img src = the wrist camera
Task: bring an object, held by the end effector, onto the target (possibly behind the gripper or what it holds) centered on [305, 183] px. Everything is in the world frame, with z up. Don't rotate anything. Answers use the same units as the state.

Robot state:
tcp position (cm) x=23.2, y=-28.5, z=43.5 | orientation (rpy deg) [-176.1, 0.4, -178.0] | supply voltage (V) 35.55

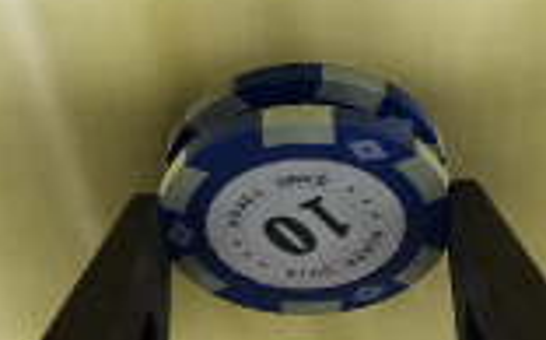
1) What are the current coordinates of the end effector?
x=23.2, y=-28.5, z=43.5
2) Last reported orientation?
[-176.1, 0.4, -178.0]
